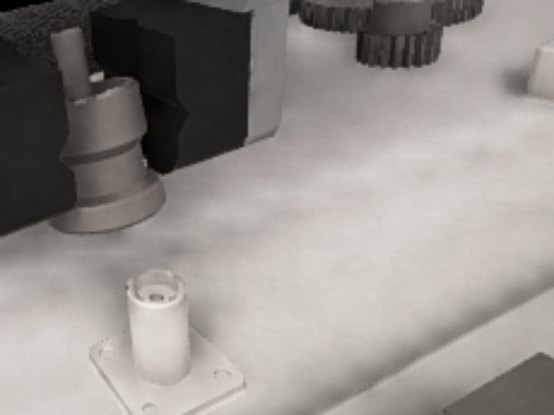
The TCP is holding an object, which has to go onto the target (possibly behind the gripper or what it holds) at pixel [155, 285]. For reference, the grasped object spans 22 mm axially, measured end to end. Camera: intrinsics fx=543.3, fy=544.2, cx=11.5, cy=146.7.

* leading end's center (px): x=105, y=210
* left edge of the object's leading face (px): x=47, y=220
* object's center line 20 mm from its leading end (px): x=69, y=49
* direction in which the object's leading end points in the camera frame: [0.24, 0.95, 0.20]
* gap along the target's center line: 17 mm
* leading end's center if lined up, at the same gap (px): x=146, y=182
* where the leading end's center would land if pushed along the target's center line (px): x=119, y=317
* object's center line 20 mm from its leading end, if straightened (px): x=85, y=52

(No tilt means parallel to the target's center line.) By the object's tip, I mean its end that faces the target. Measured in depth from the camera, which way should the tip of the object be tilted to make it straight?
Away from the camera

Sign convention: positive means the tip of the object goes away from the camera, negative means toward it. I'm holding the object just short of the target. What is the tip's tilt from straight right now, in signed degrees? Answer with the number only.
-11

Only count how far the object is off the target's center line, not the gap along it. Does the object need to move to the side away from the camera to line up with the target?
Yes

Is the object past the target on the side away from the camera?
No

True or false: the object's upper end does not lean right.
true
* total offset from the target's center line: 8 mm
